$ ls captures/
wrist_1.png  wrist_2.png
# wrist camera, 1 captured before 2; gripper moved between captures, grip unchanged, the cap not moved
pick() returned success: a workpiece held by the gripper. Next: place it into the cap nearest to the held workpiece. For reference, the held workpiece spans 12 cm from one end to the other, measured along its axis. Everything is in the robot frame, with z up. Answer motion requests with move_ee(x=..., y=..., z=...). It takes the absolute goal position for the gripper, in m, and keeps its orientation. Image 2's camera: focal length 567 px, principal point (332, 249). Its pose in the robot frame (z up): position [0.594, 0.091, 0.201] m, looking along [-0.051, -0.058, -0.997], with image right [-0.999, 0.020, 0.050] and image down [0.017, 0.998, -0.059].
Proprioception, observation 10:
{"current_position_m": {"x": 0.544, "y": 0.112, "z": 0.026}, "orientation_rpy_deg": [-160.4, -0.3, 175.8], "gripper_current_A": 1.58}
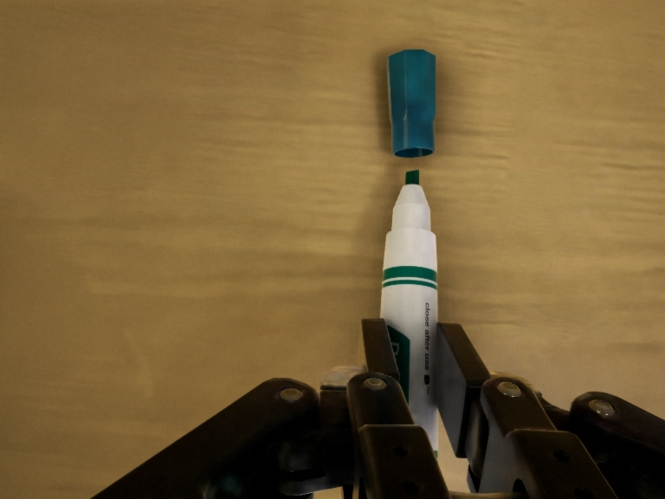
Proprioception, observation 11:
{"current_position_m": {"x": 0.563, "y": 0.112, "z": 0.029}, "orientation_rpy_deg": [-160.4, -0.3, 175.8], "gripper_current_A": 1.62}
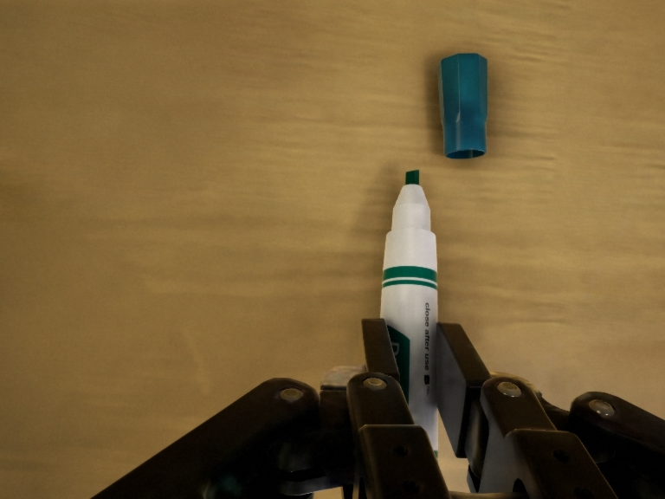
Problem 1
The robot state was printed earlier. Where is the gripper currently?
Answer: {"x": 0.563, "y": 0.112, "z": 0.029}
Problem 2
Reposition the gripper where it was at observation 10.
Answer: move_ee(x=0.544, y=0.112, z=0.026)
